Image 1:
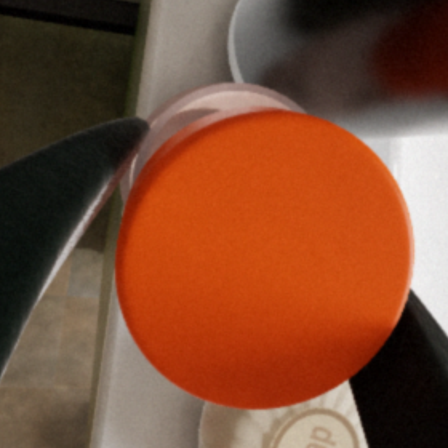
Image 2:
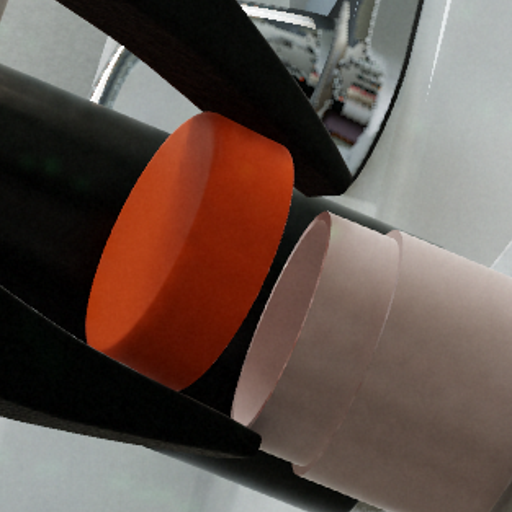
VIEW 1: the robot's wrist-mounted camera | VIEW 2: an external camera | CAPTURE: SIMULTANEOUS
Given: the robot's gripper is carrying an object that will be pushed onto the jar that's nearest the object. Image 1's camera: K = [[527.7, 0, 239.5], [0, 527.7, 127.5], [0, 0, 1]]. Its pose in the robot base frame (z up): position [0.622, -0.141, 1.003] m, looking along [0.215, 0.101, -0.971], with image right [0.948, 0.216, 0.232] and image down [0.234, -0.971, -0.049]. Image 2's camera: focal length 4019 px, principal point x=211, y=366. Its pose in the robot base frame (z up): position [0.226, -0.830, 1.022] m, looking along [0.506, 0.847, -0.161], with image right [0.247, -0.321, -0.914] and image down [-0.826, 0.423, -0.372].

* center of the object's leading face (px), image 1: x=254, y=237
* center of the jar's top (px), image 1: x=238, y=187
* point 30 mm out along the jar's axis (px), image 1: x=275, y=196
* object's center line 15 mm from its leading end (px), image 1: x=270, y=261
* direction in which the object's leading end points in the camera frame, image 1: [-0.16, -0.09, 0.98]
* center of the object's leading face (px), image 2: x=224, y=268
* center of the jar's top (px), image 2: x=279, y=325
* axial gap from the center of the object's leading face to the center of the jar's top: 16.1 mm
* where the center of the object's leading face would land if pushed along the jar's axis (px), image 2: x=297, y=298
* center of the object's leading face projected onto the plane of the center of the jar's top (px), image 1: x=237, y=227

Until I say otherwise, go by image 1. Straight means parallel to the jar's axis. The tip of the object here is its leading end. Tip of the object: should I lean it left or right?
Left.

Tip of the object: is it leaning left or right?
Right.

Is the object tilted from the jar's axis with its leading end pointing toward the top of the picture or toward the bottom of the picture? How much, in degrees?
up, 8°

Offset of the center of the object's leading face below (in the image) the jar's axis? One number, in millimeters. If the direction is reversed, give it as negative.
9.5

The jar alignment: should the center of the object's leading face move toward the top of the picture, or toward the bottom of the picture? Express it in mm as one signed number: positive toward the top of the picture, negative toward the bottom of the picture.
9.5

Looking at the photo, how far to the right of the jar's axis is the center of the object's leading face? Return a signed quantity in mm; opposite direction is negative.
-0.4

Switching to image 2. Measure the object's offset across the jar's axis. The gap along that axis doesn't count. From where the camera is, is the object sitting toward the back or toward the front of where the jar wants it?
front

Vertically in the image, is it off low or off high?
High
